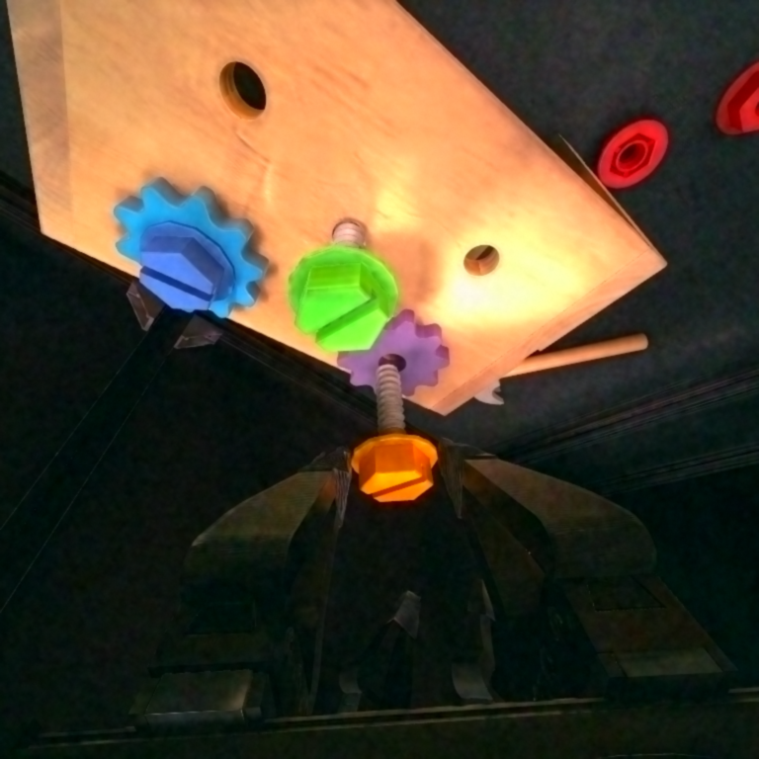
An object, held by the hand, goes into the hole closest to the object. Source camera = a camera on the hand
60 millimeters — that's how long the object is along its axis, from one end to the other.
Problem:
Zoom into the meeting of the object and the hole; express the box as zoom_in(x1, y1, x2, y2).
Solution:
zoom_in(320, 330, 440, 450)
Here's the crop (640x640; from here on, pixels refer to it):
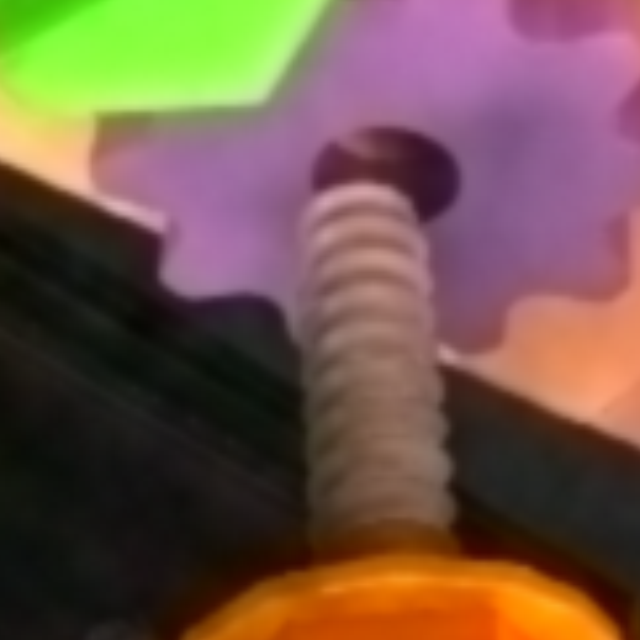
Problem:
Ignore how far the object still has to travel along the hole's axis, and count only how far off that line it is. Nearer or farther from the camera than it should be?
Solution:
farther
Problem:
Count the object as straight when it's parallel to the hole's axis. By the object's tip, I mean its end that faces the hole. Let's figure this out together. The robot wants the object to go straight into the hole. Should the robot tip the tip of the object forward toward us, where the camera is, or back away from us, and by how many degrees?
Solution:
Forward toward us, 2.8 degrees.
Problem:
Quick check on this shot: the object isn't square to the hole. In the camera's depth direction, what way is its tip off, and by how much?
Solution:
Away from the camera, 2.8°
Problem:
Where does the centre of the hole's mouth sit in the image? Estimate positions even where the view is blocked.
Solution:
[385, 180]
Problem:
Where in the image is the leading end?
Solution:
[355, 220]
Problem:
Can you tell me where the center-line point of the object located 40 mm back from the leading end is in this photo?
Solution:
[384, 598]
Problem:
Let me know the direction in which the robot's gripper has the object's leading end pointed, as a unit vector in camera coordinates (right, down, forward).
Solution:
[-0.04, -0.73, 0.68]
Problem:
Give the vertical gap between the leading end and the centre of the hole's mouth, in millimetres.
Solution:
2.0 mm
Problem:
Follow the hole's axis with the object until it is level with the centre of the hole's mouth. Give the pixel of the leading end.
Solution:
[357, 204]
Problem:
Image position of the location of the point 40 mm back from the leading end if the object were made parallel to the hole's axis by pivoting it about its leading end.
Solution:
[325, 610]
